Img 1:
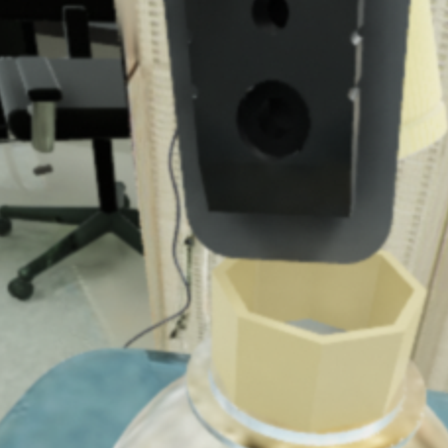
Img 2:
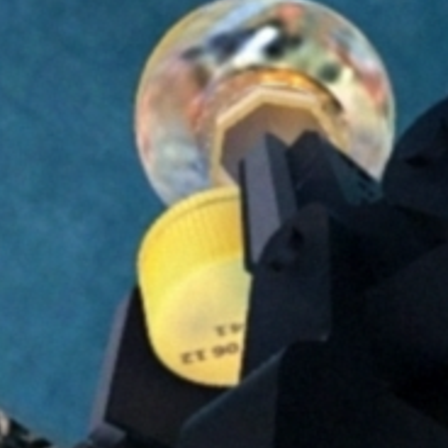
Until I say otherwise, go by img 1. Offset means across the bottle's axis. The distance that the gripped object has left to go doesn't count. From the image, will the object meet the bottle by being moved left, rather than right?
No
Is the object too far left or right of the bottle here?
left
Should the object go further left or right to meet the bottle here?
right
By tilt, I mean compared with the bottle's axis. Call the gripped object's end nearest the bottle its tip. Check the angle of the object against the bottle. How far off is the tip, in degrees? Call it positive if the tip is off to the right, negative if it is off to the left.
+21°
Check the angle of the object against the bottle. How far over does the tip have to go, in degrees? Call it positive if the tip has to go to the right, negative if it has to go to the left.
-21°
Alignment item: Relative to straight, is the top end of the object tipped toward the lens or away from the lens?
The top end is tipped 9° away from the lens.
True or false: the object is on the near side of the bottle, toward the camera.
False
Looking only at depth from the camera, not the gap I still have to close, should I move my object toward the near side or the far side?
Toward the near side.
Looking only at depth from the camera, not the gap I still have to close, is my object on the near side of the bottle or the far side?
It's on the far side.
